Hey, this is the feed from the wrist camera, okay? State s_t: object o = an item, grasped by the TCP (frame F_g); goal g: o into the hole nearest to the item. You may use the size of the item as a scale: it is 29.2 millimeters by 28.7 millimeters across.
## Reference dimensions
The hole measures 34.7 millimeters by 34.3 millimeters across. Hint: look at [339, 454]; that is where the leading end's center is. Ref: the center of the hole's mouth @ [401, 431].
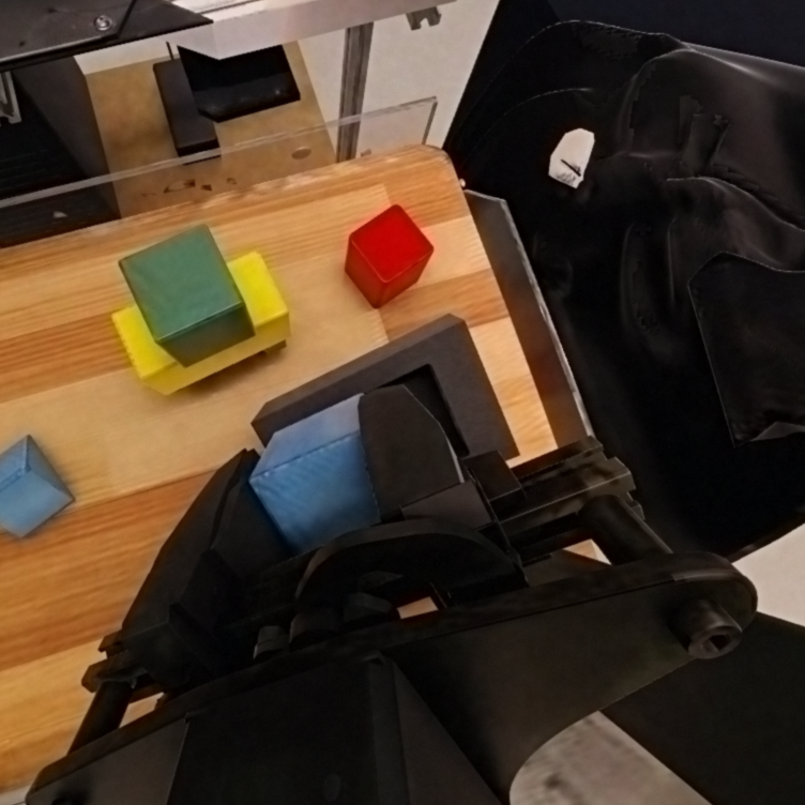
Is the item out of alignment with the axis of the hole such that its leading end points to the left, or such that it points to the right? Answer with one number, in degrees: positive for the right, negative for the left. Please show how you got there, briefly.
Leading end at [339, 454]
30 mm back along its center line: [331, 508]
If it were straight, that would be at [333, 506]
The difference has a component of 2.1 px to the left
At about 4.4 px/mm, that's 2.1 / 4.4 = 0.5 mm
Its tail end leans asin(0.5 / 30) = 1° that way, so its leading end points to the right
So: 1
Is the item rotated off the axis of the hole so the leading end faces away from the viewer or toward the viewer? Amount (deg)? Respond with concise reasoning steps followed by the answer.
If it were straight, the item would be seen about 23° from end-on
It's seen about 24° from end-on
Its tail end leans 24 - 23 = 1° away from the viewer, so its leading end points toward the viewer
So: Toward, 1 degree
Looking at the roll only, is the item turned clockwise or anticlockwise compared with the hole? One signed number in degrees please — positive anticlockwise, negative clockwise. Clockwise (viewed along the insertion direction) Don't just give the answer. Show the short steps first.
Across its leading end, its midline runs from [295, 472] to [385, 434]
Matched to the hole, that would run from [296, 473] to [385, 434]
So it's rolled about 1° clockwise
So: -1
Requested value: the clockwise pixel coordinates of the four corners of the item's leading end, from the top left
[272, 431], [363, 390], [405, 476], [317, 511]
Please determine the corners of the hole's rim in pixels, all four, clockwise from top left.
[331, 408], [430, 362], [471, 454], [375, 493]
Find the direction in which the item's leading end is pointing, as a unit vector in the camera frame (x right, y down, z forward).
[0.09, -0.33, 0.94]
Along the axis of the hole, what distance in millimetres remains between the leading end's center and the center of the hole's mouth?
19.2 mm
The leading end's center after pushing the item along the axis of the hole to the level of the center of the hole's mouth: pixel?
[342, 431]
